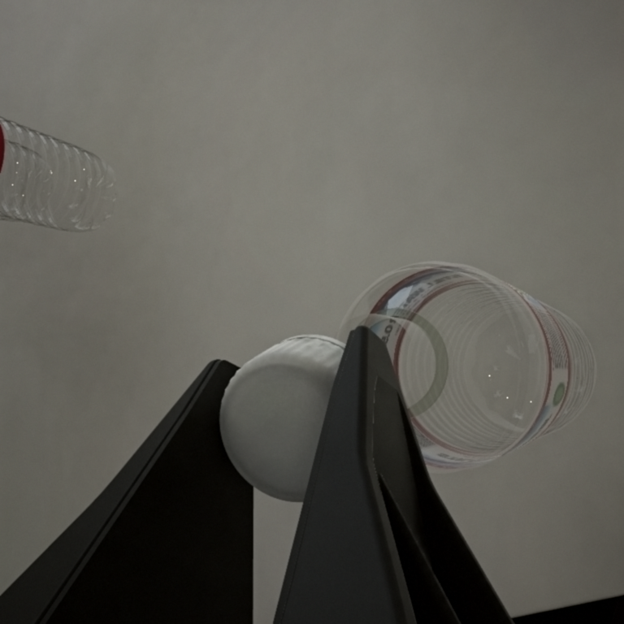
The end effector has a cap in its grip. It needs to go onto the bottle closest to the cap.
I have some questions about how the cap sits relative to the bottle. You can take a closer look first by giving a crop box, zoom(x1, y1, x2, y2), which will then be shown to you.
zoom(230, 230, 560, 560)
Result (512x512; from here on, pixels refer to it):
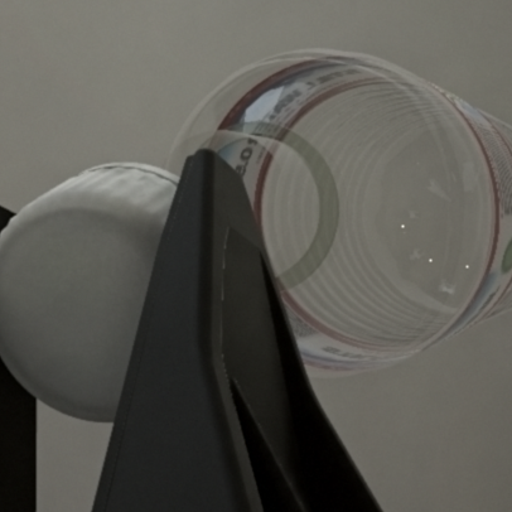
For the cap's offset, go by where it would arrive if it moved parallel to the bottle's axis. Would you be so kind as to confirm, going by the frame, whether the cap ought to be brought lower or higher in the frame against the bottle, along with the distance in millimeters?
Higher, 9.0 mm
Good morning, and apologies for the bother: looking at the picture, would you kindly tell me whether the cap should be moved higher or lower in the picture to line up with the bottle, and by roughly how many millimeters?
Higher, by 9.0 mm
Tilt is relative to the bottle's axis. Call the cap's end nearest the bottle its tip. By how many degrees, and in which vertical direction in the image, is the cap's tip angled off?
14° up
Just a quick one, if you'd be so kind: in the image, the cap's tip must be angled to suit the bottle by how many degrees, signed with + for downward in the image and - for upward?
+14°
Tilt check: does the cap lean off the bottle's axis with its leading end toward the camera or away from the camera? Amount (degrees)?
10° away
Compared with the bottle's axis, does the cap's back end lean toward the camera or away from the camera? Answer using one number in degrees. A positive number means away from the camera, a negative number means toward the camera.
-10
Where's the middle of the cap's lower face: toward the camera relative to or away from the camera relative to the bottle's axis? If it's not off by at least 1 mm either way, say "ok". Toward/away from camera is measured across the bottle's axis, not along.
Toward
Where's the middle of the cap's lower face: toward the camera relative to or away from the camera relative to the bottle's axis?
Toward
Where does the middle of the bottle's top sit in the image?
[252, 207]
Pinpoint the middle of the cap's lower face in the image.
[131, 272]
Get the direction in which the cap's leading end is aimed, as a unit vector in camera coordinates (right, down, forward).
[0.32, -0.16, 0.93]
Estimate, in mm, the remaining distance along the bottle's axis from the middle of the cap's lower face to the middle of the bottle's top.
47.3 mm
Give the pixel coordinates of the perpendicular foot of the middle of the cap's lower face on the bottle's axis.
[108, 202]
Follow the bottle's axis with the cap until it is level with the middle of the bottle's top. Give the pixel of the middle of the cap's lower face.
[270, 260]
